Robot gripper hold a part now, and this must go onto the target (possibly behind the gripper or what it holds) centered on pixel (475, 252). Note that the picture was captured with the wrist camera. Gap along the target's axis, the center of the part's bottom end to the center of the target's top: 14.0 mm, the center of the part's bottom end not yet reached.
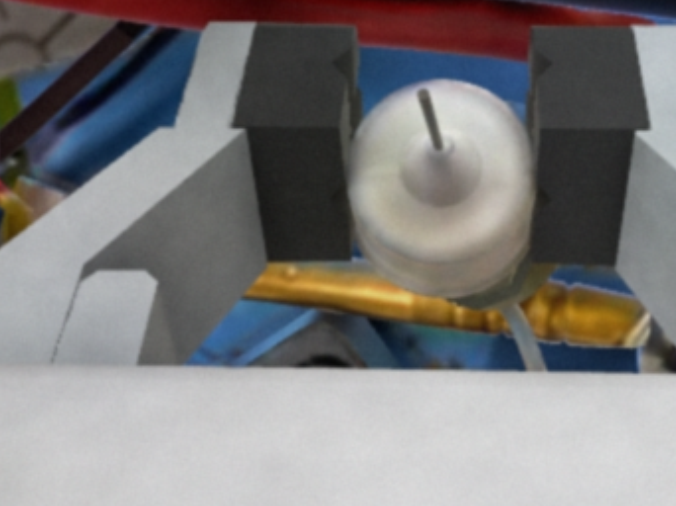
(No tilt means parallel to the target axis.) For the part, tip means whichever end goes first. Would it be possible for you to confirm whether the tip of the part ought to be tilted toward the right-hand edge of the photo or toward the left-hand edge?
It ought to be tilted toward the right-hand edge.
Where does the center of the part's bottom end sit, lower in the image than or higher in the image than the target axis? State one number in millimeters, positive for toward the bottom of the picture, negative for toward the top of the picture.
-8.8
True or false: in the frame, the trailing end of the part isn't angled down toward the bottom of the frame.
True
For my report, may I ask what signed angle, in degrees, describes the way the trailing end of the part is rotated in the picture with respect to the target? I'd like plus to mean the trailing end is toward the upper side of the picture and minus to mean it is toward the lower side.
+26°
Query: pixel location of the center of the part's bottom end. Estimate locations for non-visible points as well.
[443, 201]
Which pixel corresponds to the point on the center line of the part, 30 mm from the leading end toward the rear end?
[436, 105]
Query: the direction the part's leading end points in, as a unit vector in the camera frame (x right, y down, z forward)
[0.03, 0.35, 0.94]
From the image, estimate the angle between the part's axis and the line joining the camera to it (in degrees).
14°
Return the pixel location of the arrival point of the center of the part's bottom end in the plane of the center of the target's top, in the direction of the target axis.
[457, 175]
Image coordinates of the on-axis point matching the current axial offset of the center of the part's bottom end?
[463, 286]
